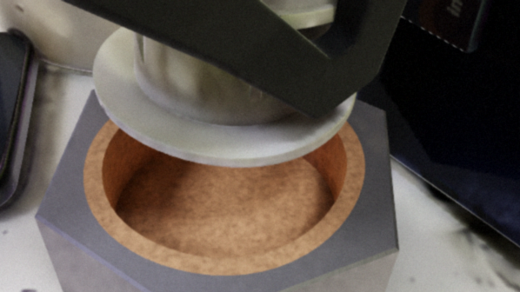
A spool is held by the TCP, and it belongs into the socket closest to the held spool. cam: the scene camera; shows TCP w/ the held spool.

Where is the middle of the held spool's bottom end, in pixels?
(227,77)

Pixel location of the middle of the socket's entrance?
(225,158)

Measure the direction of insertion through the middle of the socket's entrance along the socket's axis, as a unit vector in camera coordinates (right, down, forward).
[0.00, 0.68, 0.73]

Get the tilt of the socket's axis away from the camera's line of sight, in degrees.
46 degrees

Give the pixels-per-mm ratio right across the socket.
4.2

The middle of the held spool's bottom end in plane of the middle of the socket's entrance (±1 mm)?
No

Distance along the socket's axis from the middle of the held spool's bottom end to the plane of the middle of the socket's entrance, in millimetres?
20 mm

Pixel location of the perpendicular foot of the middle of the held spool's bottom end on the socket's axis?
(224,92)

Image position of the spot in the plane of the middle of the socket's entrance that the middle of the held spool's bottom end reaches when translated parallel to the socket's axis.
(227,142)

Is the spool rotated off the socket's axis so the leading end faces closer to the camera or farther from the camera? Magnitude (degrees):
Closer, 1 degree

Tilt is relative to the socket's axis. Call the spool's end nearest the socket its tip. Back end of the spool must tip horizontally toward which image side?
Left

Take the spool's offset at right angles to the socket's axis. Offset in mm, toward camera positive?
-5 mm

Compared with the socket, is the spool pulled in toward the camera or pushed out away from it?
Pushed out
